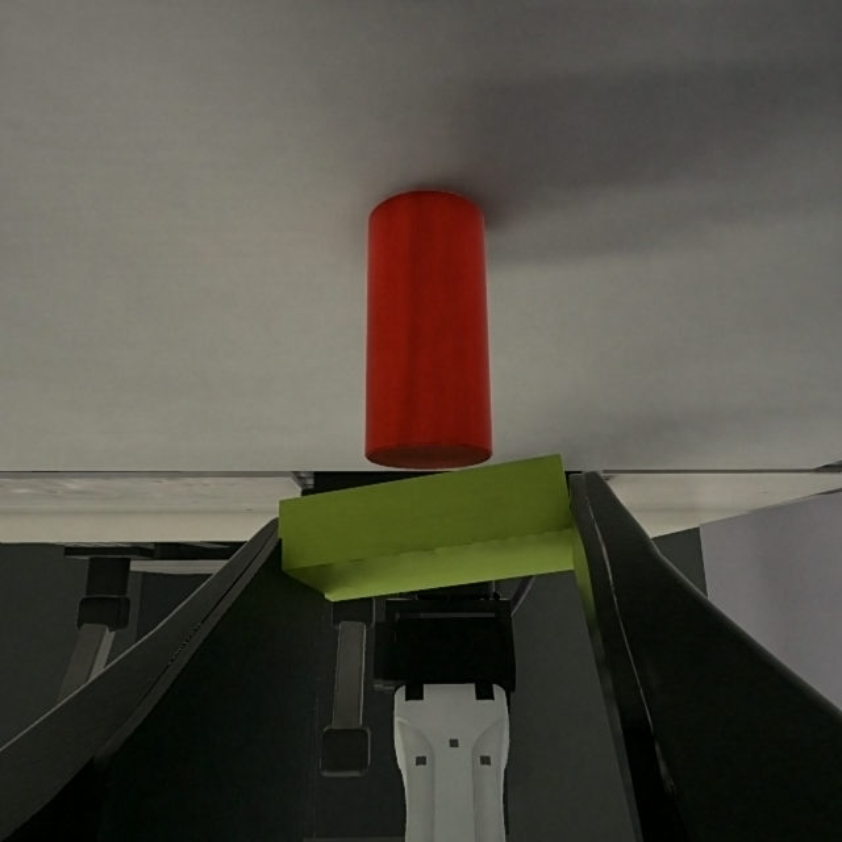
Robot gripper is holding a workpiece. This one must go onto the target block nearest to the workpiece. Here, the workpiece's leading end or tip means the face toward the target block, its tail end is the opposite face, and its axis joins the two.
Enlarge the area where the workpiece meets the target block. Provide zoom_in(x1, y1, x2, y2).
zoom_in(160, 230, 660, 730)
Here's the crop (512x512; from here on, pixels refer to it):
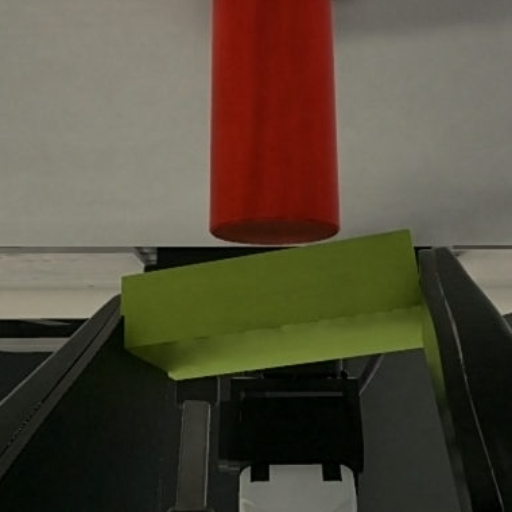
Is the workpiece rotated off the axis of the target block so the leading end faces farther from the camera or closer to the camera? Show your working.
If it were straight, the workpiece would be seen about 82° from end-on
It's seen about 69° from end-on
Its tail end leans 82 - 69 = 13° closer to the camera, so its leading end points farther from the camera
=> farther
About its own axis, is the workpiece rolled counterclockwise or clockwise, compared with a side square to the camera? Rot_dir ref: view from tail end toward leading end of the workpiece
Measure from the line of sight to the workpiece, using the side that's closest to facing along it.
counterclockwise
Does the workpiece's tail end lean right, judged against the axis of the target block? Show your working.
Leading end at (277, 277)
10 mm back along its center line: (281, 330)
If it were straight, that would be at (278, 333)
The difference has a component of 3.6 px right
At about 5.6 px/mm, that's 3.6 / 5.6 = 0.6 mm
Its tail end leans asin(0.6 / 10) = 3° that way, so its leading end points left
=> yes
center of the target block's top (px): (274, 233)
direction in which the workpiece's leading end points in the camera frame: [-0.07, -0.88, 0.47]
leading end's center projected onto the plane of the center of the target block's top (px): (276, 233)
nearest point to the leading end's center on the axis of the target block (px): (275, 278)
